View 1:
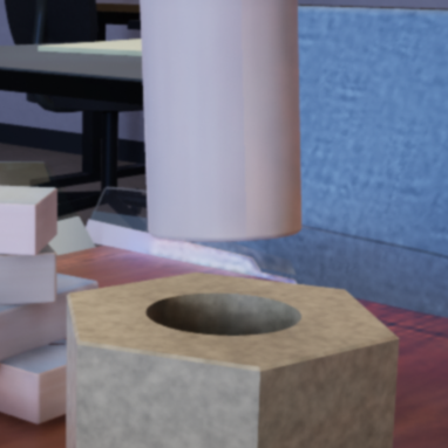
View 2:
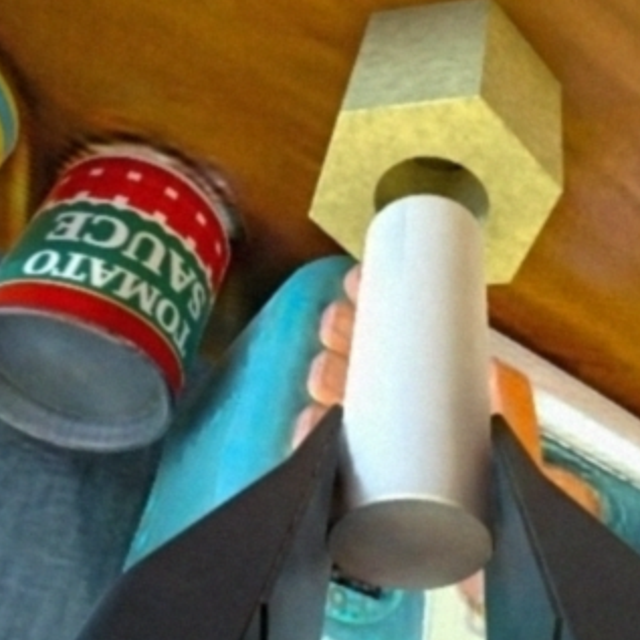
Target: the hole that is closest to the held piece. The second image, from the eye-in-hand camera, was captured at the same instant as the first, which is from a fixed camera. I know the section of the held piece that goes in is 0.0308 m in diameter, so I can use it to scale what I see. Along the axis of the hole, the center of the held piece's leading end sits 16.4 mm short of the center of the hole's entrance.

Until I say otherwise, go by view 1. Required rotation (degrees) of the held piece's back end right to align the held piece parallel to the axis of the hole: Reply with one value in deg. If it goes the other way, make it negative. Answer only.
3
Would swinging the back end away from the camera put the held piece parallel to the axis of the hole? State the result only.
no
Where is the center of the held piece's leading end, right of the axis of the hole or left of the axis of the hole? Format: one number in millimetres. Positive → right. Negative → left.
0
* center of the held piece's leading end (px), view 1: (224, 233)
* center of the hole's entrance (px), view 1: (223, 313)
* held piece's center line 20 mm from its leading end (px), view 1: (222, 131)
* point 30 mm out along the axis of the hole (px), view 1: (228, 164)
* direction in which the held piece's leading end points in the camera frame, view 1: [0.03, 0.99, 0.12]
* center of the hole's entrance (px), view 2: (431, 205)
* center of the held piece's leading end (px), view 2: (425, 243)
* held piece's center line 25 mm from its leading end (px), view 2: (424, 306)
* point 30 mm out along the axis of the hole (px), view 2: (419, 279)
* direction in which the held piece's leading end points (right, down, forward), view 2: [0.01, -0.69, 0.72]
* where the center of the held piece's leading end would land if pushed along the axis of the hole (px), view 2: (431, 204)
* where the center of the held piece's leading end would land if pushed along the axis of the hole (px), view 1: (222, 312)
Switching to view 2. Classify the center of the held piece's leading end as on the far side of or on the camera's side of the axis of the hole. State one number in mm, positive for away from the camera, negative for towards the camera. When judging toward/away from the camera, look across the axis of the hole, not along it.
0
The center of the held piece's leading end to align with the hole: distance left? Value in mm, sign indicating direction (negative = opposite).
0
